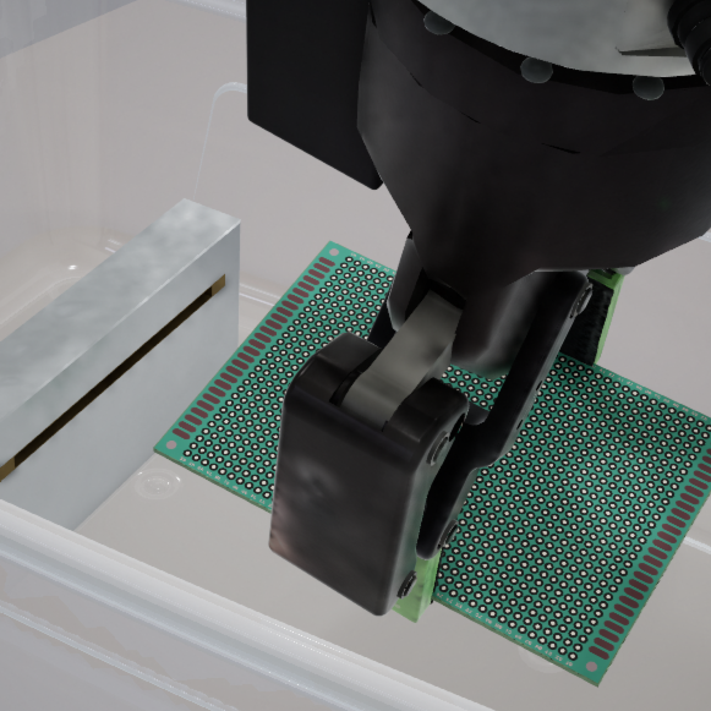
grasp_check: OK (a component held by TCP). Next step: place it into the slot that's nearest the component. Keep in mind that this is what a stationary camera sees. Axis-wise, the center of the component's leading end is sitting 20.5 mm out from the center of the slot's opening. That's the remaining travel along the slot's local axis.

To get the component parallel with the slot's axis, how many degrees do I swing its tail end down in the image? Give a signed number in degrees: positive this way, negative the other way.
-4
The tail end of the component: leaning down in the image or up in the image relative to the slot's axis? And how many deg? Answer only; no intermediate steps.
Down, 4°
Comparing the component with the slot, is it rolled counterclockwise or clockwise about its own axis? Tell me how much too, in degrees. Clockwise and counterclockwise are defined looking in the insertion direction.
Counterclockwise, 13°
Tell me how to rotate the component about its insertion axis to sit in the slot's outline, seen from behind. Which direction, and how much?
Clockwise, 13 degrees
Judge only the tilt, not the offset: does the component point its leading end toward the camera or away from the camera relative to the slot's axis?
Toward
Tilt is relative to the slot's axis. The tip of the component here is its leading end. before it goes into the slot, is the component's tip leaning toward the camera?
yes
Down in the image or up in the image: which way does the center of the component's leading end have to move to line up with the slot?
Down
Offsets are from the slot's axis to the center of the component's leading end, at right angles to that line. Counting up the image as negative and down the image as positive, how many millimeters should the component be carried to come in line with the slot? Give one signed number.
+19.1 mm
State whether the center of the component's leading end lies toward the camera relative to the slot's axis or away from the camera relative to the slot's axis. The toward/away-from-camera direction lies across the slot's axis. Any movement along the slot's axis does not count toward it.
Away
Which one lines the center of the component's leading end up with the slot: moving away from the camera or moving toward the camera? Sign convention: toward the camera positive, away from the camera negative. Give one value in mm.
17.1
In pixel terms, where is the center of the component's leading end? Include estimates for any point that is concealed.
(245, 340)
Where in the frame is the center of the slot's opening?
(120, 370)
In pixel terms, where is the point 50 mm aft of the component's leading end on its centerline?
(415, 424)
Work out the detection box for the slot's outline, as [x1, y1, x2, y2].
[13, 285, 212, 468]
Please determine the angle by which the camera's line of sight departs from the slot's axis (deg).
62°
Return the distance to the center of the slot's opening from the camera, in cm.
42.4 cm
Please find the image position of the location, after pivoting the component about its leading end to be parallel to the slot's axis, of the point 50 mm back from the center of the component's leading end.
(418, 410)
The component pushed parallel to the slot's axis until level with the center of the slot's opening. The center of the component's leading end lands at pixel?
(178, 313)
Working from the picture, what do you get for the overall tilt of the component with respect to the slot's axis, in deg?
5°
